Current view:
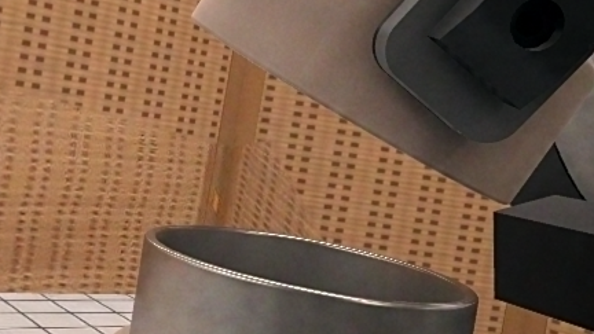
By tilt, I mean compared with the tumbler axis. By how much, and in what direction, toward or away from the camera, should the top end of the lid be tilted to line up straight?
5° away from the camera
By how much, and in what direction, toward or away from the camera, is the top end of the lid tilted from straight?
5° toward the camera
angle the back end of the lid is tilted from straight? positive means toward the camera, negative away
+5°
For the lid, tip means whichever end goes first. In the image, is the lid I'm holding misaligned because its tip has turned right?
No
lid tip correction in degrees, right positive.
23
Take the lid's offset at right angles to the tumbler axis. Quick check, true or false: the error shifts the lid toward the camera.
False
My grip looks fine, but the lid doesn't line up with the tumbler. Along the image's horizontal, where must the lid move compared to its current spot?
To the left of it.
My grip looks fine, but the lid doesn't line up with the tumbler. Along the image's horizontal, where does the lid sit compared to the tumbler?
To the right of it.
